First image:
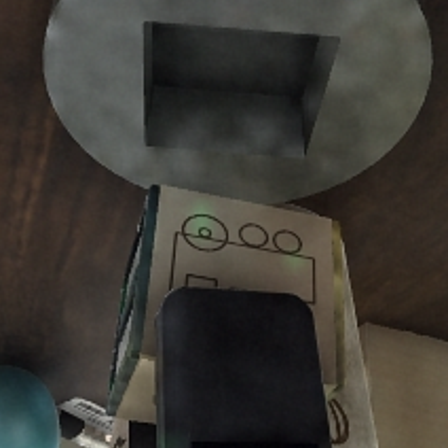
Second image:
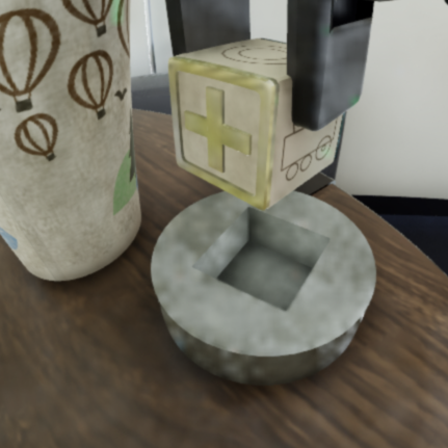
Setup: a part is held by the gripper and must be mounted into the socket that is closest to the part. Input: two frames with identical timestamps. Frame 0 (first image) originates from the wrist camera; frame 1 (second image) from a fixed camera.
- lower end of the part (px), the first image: (223, 247)
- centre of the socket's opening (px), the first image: (232, 97)
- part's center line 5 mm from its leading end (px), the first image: (221, 271)
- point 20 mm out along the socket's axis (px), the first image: (228, 181)
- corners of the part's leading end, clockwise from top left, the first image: (150, 179), (341, 217), (279, 299), (124, 271)
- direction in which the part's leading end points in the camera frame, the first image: [0.08, -0.88, 0.47]
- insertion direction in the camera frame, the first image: [0.07, -0.89, 0.46]
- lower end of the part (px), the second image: (258, 162)
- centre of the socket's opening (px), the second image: (264, 251)
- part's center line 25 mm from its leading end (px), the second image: (263, 70)
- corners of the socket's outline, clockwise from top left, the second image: (248, 206), (331, 238), (286, 311), (191, 267)
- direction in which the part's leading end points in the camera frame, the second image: [-0.06, 0.66, 0.75]
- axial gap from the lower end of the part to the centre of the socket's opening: 31.8 mm
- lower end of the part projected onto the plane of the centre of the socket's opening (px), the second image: (255, 247)
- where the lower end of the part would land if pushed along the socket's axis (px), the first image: (230, 109)
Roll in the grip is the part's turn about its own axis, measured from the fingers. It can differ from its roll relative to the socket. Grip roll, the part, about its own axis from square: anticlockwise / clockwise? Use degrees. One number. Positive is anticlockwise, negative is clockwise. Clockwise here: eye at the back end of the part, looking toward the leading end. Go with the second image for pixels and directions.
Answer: 0
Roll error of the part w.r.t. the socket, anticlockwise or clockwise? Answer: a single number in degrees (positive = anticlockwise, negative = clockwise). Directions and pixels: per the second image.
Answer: -10
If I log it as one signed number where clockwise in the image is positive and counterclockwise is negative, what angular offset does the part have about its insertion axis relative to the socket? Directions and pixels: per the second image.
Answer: 10°
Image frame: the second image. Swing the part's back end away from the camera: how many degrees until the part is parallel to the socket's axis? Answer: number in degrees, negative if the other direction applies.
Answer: 0
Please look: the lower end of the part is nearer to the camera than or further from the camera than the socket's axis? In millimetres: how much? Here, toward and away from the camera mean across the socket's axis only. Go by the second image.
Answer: further, 1.7 mm
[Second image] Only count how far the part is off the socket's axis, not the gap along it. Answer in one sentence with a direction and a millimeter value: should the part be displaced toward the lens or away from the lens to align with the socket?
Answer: It should be displaced 1.7 mm toward the lens.
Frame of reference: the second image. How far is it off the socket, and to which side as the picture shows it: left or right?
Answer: 3.0 mm to the left
